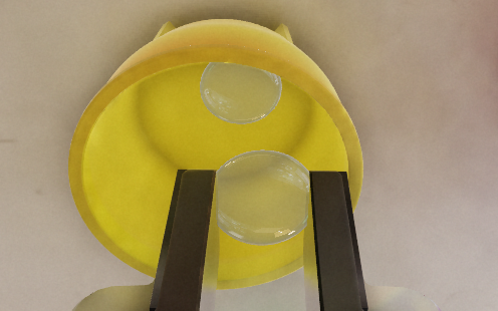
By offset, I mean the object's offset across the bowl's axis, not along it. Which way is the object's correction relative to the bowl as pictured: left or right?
Left

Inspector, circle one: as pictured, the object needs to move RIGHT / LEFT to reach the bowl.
Left

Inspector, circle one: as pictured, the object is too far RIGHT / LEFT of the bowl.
Right

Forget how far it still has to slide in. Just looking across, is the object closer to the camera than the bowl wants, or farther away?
closer

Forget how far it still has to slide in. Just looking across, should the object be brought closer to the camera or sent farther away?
farther away

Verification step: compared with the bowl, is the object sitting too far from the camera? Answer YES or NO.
NO
